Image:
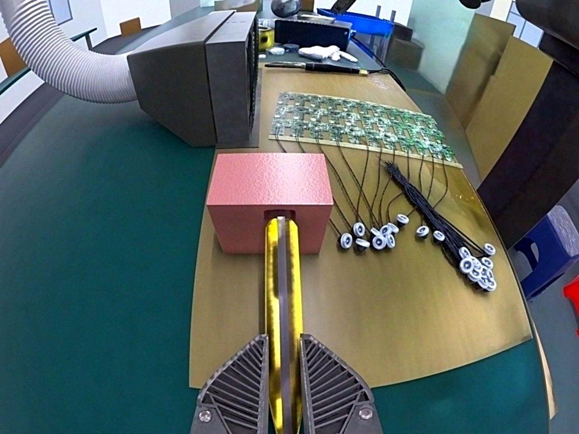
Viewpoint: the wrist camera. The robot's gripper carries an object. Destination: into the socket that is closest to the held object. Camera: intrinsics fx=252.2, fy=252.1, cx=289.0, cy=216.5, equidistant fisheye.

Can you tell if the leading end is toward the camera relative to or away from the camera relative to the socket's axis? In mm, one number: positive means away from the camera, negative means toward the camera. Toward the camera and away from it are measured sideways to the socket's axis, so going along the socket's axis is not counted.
-5.0
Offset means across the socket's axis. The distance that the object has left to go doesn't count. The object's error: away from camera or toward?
Toward the camera.
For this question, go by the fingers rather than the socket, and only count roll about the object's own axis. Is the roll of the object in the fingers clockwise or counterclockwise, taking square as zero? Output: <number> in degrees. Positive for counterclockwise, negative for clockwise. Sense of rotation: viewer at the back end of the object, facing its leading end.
1
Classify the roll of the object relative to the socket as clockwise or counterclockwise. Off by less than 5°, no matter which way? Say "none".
none
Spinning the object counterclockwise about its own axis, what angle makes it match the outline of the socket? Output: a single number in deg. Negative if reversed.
-2
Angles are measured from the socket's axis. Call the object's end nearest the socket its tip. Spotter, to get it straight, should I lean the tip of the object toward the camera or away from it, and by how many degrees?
Away from the camera, 4°
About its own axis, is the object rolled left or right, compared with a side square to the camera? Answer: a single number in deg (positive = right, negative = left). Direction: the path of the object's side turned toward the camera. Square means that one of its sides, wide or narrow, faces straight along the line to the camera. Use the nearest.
-1
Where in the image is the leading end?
[281, 221]
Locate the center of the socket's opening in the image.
[279, 216]
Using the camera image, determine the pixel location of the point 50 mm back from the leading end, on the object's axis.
[283, 302]
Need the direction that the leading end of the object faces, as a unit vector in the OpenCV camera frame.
[-0.03, -0.85, 0.53]
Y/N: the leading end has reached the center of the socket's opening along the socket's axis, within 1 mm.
No
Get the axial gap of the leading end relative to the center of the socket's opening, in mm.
8.0 mm
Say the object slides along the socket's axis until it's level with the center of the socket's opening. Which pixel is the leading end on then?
[281, 211]
